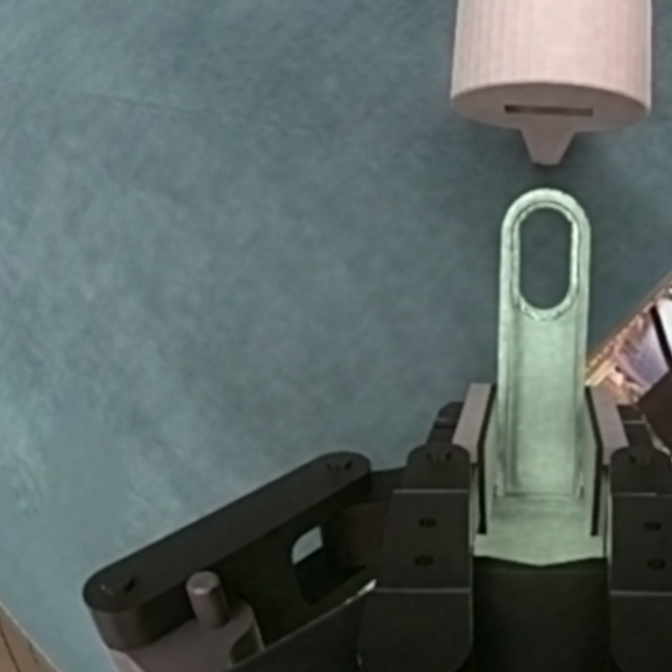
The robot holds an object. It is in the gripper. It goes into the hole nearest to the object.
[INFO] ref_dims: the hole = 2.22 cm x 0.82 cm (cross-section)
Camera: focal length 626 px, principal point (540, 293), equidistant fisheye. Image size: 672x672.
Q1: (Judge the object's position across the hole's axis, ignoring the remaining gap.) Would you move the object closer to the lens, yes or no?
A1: No
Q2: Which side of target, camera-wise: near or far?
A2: Near.
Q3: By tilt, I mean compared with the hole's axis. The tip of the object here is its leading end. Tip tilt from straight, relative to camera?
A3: 10° toward the camera.
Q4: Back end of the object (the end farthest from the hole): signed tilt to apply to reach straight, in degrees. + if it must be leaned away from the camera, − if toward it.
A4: -10°
